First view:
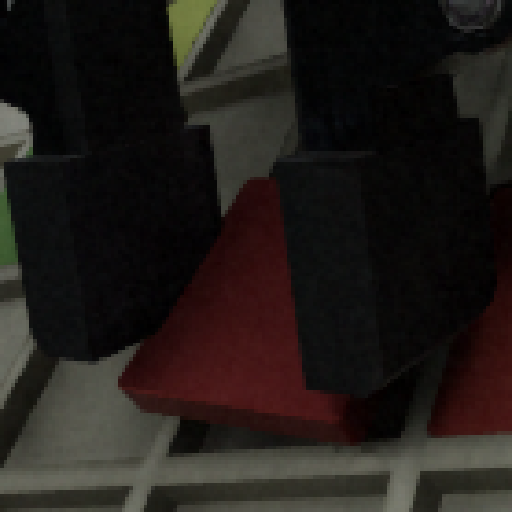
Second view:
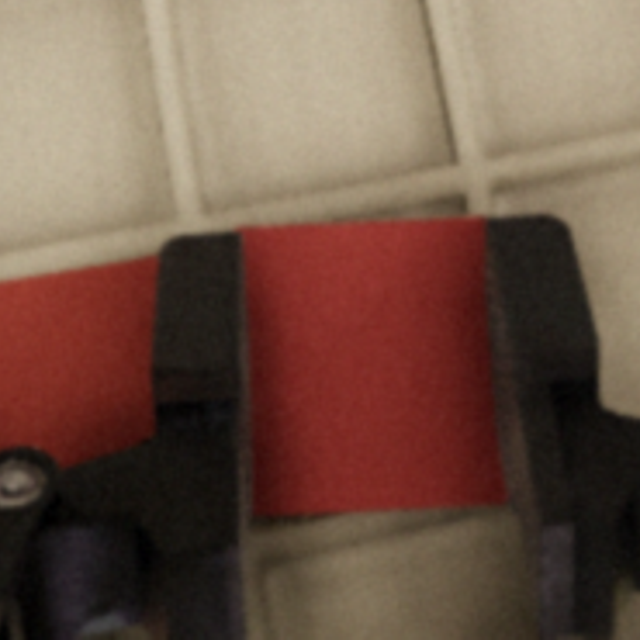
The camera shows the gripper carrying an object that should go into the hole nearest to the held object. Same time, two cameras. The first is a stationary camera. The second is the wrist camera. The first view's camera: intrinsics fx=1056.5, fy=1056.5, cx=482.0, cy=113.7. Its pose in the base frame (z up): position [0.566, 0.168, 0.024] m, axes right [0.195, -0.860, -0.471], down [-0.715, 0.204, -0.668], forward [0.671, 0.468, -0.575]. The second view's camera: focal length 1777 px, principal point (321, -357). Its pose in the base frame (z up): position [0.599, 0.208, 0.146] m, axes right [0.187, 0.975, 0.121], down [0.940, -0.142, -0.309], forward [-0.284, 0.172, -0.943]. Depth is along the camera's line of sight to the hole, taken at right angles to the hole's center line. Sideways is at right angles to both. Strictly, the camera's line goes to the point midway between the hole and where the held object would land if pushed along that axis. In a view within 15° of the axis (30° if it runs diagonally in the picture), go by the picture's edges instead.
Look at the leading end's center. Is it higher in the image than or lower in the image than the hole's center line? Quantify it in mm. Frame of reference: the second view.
0.1 mm higher
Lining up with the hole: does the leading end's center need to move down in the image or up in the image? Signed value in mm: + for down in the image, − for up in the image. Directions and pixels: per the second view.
0.1
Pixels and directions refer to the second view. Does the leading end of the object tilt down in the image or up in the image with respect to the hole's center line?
up
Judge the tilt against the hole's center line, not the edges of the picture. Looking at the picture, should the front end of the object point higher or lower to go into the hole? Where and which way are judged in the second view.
lower
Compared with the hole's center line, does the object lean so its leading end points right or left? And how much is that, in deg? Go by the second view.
6° right
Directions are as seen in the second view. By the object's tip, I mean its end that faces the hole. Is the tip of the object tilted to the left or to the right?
The tip is tilted to the right.
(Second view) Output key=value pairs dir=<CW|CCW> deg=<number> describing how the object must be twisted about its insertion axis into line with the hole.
dir=CCW deg=8
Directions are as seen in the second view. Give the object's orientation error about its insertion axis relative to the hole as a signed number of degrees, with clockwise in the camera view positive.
8°
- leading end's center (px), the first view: (306, 306)
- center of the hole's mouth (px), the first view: (320, 319)
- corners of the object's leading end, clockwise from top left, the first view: (265, 200), (471, 205), (360, 447), (135, 410)
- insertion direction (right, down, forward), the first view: [0.47, 0.67, 0.58]
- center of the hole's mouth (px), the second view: (364, 358)
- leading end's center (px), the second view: (368, 359)
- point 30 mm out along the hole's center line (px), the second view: (416, 383)
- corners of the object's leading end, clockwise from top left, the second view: (231, 225), (491, 214), (509, 497), (239, 509)
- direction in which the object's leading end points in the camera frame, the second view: [-0.01, 0.26, 0.97]
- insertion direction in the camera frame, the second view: [-0.12, 0.31, 0.94]
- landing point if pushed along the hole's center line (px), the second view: (364, 357)
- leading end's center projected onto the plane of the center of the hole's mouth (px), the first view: (320, 319)
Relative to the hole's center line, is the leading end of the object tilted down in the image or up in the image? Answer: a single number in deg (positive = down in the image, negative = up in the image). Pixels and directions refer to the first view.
6
